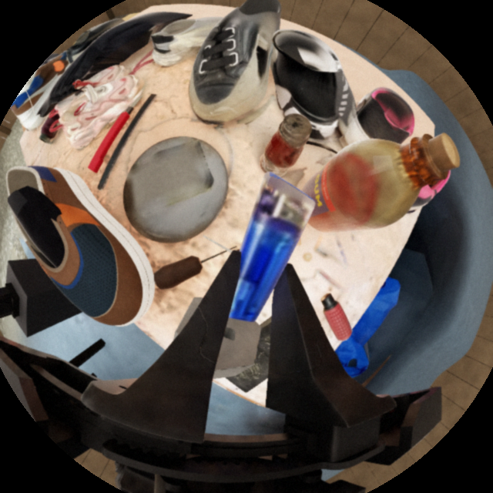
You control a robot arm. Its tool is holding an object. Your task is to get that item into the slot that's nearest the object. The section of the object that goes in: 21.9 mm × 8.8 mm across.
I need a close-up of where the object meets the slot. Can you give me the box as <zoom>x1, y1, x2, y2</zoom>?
<zoom>180, 190, 410, 420</zoom>
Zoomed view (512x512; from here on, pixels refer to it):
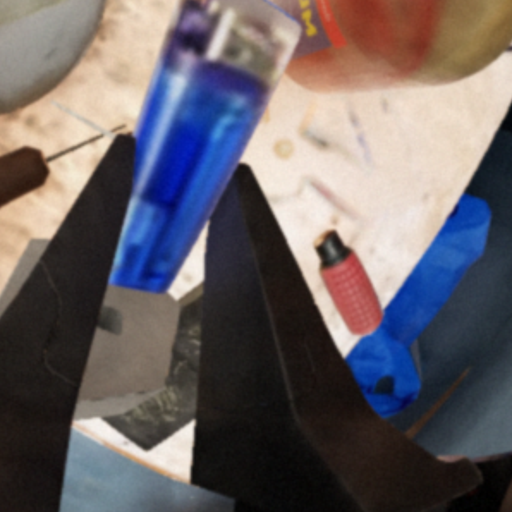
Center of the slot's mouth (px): (93, 312)
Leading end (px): (128, 279)
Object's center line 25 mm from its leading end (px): (155, 216)
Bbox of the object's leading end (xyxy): [91, 261, 165, 297]
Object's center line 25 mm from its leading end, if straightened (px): (166, 226)
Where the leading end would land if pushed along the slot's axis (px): (92, 326)
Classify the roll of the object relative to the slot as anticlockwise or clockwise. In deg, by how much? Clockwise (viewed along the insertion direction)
Anticlockwise, 11 degrees
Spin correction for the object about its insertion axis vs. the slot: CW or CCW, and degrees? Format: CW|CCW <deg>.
CW 11
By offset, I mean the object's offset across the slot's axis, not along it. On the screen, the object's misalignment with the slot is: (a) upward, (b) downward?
(b) downward
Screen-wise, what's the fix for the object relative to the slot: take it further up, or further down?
Take it further up on the screen.
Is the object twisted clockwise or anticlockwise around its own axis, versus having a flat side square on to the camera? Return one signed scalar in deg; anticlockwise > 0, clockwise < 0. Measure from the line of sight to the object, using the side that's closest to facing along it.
+16
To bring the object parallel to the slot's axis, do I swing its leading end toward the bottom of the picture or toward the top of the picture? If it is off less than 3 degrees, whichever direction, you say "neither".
Up
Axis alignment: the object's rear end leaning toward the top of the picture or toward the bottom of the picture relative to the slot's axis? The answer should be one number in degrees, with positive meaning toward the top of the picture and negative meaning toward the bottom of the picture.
+6
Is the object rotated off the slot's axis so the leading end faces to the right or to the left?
Right
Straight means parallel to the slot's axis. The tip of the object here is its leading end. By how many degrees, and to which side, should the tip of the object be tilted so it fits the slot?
6° to the left
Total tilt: 8 degrees
